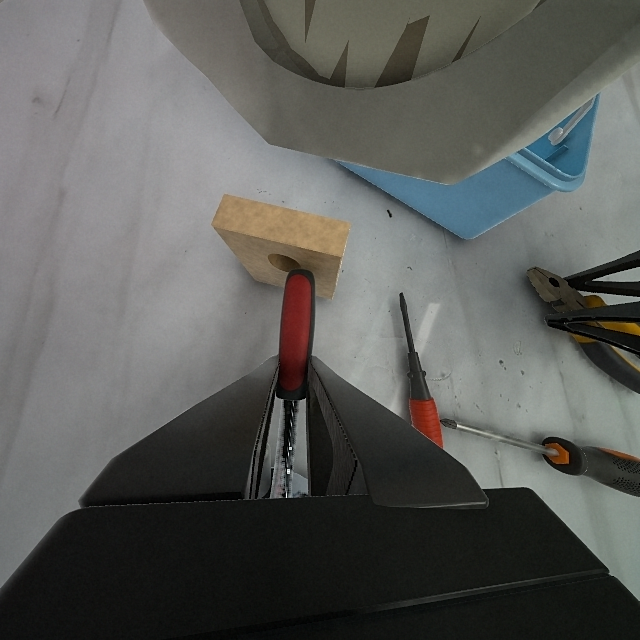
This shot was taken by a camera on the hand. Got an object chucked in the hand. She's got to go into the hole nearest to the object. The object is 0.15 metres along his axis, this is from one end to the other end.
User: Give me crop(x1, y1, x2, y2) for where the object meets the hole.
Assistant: crop(210, 210, 400, 400)
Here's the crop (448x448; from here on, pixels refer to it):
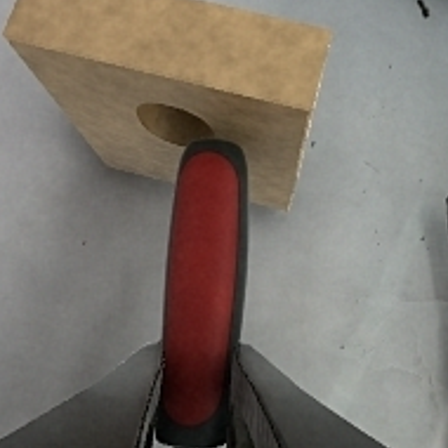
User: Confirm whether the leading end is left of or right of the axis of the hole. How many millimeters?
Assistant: 9.9 mm right
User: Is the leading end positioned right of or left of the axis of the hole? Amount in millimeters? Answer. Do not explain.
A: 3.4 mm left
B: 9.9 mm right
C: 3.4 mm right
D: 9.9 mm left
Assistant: B
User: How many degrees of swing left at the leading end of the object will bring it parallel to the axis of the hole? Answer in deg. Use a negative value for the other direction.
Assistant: -10
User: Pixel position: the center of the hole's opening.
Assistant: (176, 128)
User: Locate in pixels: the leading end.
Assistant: (216, 143)
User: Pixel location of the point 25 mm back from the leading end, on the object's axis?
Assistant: (206, 245)
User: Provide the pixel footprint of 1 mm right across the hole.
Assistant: 4.3
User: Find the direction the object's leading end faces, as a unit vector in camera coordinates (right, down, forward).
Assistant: [0.08, -0.98, 0.17]
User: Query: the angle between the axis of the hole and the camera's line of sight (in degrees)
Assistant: 66
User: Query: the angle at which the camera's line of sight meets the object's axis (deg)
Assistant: 66
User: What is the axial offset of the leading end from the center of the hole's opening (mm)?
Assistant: 0.9
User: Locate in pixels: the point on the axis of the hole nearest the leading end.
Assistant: (175, 131)
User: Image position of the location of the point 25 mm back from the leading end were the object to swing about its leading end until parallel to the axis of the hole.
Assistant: (187, 241)
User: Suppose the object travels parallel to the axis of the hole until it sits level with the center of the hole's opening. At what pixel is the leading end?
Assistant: (217, 139)
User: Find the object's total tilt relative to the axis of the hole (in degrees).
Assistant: 10
